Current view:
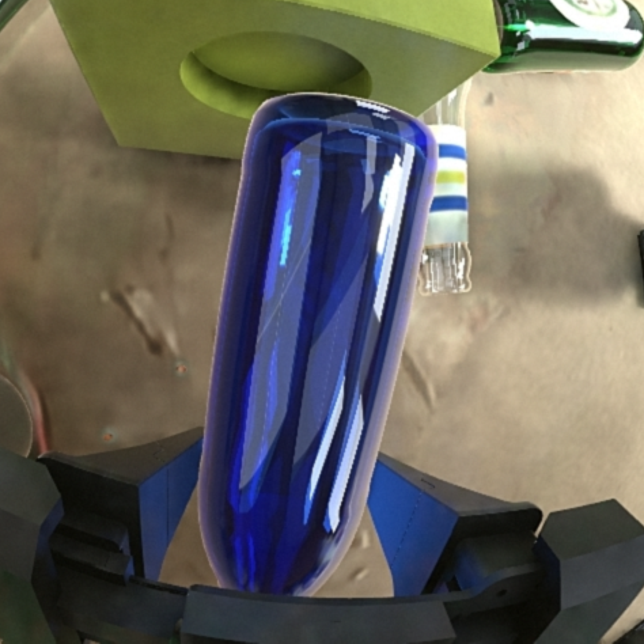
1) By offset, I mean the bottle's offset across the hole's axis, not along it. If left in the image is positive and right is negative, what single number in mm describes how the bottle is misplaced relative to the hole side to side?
-25 mm
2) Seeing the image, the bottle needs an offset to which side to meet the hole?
The left
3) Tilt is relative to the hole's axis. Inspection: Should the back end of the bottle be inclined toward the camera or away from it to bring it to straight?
The back end should be inclined 11° toward the camera.
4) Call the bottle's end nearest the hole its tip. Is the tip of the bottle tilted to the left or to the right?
The tip is tilted to the right.
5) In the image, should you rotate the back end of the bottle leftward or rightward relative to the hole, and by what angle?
Rightward, 7°
